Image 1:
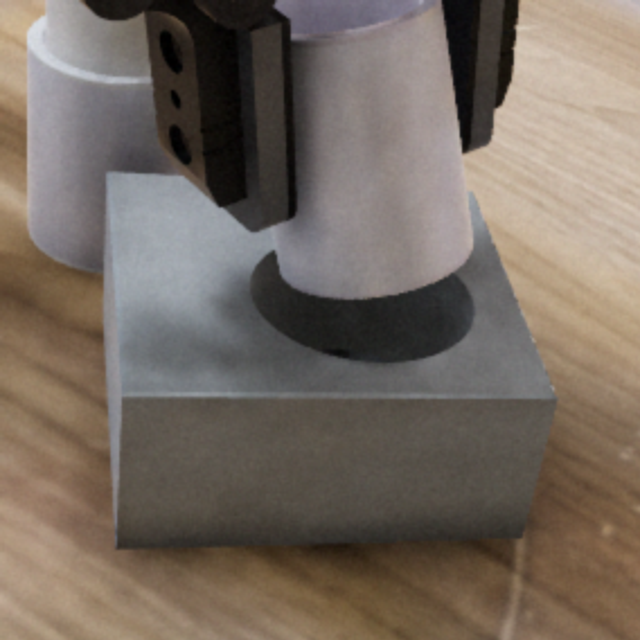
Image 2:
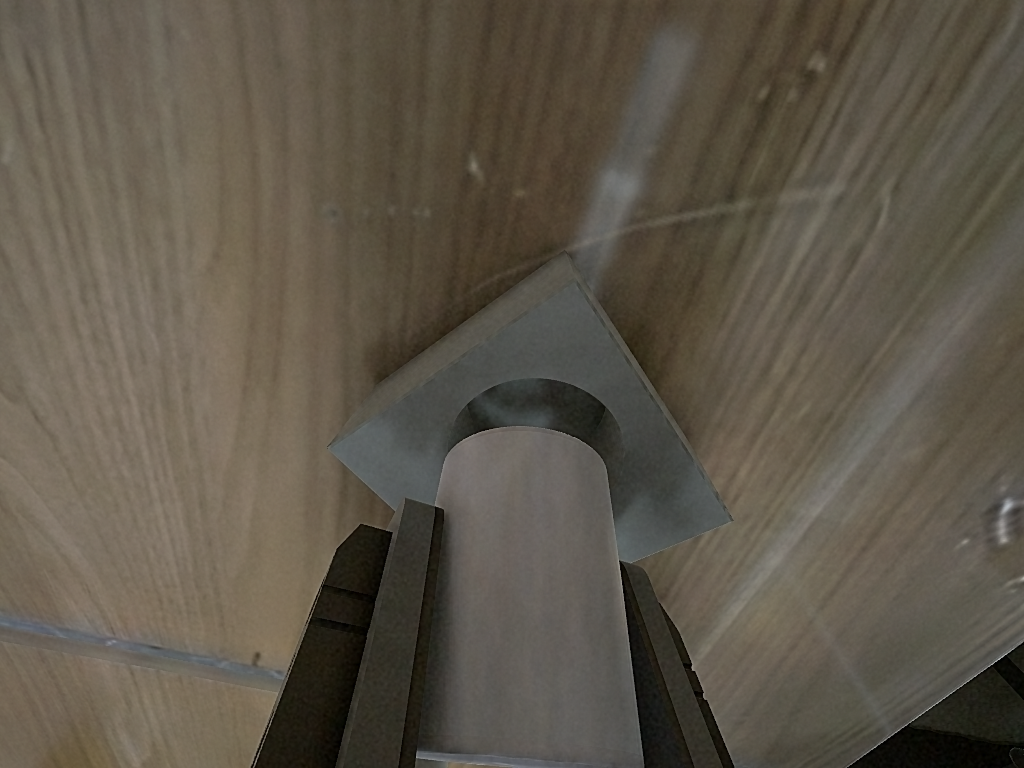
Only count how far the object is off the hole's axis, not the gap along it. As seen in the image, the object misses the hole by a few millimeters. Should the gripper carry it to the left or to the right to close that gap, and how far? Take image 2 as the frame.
To the right, 2 mm

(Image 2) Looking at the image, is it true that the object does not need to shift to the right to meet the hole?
No

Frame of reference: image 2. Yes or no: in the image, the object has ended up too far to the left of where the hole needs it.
Yes

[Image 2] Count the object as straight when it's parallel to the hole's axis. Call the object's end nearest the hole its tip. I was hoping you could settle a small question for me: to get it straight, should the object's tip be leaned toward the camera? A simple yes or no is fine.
No

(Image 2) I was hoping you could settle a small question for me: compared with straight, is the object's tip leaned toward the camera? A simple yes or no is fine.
Yes

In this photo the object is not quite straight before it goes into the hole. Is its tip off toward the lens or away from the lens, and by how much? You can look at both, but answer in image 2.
Toward the lens, 18°
